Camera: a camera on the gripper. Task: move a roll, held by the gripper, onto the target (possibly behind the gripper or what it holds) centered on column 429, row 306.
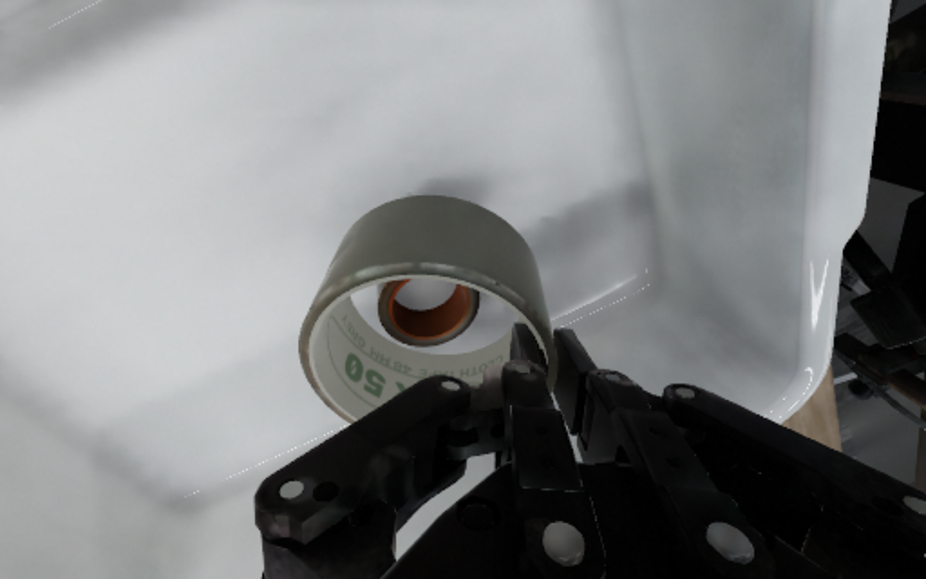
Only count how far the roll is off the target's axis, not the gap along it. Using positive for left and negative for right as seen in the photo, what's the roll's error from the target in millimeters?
-5.4 mm

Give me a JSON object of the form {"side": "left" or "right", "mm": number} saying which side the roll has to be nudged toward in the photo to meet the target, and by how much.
{"side": "left", "mm": 5.4}

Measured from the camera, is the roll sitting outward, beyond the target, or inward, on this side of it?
Inward

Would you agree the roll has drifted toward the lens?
Yes

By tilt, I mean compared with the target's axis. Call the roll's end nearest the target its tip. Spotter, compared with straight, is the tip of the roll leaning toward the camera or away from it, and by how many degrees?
Toward the camera, 3°

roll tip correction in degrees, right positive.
-13
